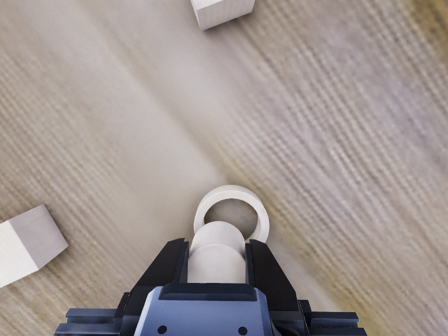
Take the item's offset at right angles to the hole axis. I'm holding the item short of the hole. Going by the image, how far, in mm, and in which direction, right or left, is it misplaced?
7.5 mm, left

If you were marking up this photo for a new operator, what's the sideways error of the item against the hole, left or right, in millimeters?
Left, 7.5 mm

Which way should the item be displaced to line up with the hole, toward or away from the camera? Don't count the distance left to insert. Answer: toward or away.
toward
